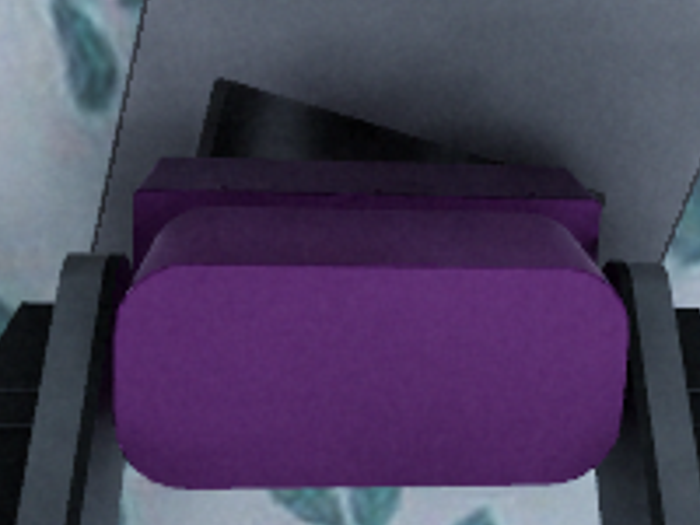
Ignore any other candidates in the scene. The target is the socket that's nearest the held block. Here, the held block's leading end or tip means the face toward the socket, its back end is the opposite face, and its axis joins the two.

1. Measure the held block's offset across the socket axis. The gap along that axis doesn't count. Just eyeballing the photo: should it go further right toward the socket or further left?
It should go further right.

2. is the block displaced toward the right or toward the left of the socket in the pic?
toward the left

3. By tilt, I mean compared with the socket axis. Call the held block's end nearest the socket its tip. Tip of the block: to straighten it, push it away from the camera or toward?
Toward

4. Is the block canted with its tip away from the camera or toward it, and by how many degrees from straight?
Tip away from the camera, 10°

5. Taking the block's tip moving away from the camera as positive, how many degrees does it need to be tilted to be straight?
-10°

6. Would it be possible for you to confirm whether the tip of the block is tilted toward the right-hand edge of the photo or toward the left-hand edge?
It is tilted toward the left-hand edge.

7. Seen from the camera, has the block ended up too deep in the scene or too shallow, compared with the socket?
Too deep

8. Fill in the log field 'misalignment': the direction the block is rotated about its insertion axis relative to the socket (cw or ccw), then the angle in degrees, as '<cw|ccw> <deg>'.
ccw 13
